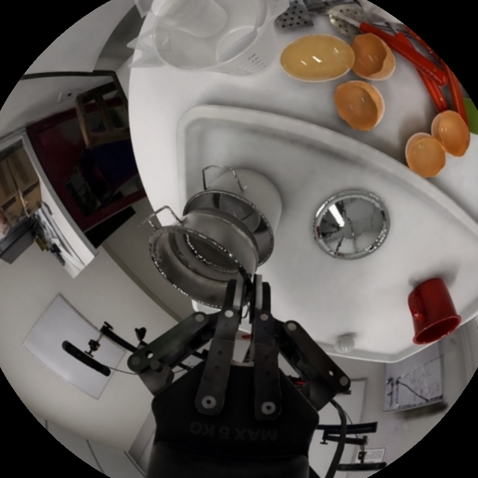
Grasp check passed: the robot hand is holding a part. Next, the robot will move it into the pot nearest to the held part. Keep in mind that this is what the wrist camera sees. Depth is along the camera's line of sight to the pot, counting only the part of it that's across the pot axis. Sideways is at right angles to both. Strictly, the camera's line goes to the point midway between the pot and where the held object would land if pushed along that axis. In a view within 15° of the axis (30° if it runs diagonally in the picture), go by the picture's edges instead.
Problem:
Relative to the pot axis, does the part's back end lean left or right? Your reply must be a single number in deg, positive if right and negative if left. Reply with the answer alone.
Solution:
-0.9
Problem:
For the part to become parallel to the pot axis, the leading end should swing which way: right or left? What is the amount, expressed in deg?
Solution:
Left, 0.9 degrees
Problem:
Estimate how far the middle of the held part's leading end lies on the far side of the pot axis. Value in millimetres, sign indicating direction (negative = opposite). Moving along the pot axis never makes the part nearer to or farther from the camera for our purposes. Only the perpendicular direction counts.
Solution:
8.3
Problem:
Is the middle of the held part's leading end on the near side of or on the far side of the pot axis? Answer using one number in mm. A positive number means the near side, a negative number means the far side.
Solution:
-8.3
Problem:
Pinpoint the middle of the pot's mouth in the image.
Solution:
(224, 235)
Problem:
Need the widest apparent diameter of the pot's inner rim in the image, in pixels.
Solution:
93 px
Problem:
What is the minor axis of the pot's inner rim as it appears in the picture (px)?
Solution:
66 px
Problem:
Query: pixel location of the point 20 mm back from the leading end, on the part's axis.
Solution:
(209, 256)
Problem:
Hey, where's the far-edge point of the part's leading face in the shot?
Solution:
(206, 262)
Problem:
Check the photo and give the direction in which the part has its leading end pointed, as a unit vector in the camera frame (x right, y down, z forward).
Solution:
[0.34, -0.61, 0.72]
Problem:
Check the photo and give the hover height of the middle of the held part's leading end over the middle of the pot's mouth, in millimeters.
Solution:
3.5 mm
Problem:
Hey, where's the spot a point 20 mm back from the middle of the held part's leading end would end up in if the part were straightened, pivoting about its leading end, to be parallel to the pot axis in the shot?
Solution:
(210, 256)
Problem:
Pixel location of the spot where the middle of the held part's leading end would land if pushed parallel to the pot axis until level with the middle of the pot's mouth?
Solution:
(220, 240)
